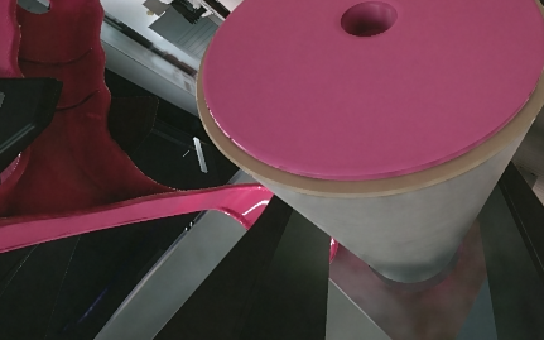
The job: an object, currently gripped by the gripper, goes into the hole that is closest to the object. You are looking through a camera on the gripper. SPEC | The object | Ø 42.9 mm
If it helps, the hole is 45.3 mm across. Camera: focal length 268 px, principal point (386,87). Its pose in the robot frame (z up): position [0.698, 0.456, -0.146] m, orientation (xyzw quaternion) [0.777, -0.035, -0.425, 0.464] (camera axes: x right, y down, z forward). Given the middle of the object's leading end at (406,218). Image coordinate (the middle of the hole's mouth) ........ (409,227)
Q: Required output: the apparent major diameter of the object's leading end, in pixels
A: 115 px
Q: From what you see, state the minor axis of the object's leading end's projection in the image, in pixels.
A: 104 px
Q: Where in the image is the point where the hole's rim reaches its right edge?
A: (463,228)
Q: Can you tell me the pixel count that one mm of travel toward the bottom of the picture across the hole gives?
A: 2.6
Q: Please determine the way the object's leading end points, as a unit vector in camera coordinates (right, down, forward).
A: [0.11, 0.63, 0.77]
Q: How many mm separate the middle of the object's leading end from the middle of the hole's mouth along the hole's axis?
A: Unclear from nearly end-on: probably 0 to 9 mm. A side view would help.
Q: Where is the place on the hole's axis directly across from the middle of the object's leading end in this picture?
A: (407,229)
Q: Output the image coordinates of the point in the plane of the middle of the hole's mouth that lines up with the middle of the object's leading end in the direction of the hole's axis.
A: (407,217)
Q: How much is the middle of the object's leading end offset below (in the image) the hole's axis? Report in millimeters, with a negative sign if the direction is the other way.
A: -3.8
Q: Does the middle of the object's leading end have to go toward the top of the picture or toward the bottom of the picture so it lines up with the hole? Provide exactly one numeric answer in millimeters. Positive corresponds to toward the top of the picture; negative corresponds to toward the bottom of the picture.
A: -3.8
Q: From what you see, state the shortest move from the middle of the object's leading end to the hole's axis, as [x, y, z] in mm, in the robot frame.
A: [2.5, -1.1, 2.7]
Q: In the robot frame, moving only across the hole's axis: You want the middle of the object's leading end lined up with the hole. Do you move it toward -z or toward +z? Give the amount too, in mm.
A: +z, 2.7 mm
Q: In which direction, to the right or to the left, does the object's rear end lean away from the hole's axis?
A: Right
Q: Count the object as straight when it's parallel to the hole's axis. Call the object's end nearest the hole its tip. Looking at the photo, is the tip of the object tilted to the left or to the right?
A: To the left.
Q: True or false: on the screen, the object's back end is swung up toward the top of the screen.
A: True
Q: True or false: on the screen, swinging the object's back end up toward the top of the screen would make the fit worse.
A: True
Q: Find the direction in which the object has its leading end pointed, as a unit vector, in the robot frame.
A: [-0.25, -0.94, 0.24]
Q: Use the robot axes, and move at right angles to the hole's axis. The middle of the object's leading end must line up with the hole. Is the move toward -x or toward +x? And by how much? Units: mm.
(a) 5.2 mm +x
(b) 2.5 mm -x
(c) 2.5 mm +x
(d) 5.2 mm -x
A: c
